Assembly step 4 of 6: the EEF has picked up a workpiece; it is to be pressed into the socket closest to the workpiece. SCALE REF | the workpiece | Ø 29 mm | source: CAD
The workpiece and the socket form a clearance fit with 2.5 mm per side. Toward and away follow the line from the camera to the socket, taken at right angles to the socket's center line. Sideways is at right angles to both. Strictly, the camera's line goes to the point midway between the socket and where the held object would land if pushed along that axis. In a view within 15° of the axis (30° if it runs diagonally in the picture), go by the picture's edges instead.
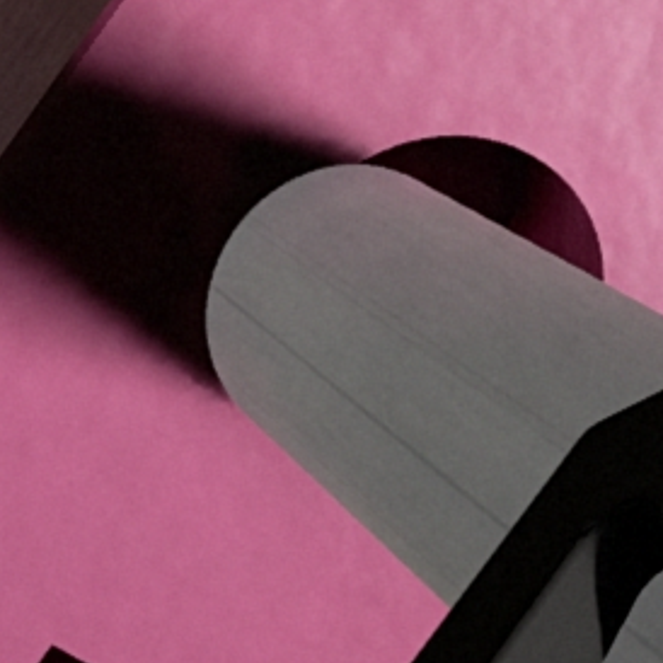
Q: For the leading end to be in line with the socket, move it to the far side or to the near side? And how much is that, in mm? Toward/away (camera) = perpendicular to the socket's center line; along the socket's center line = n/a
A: 5 mm to the far side
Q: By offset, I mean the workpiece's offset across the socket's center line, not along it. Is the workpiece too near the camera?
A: Yes
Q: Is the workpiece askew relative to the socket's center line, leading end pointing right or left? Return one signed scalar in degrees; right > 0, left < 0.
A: -13
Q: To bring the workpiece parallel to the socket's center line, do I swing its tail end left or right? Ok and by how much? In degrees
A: 13° left
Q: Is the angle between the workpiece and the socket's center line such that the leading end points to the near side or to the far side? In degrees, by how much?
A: 4° to the far side
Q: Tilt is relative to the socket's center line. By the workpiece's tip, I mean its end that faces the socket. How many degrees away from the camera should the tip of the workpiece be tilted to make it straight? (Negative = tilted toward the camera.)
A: -4°
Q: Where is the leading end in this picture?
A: [346, 307]
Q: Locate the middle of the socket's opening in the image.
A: [443, 291]
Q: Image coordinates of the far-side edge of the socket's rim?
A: [500, 428]
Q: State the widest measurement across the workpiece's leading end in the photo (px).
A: 291
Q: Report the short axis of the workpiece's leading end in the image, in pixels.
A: 263
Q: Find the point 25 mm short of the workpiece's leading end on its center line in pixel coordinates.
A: [433, 370]
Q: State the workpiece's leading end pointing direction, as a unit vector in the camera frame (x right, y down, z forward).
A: [-0.38, -0.09, 0.92]
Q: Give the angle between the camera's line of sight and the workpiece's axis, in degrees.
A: 23
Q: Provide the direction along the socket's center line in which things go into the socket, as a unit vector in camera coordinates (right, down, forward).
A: [-0.21, -0.25, 0.95]
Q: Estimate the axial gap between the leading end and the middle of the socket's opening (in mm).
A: 4
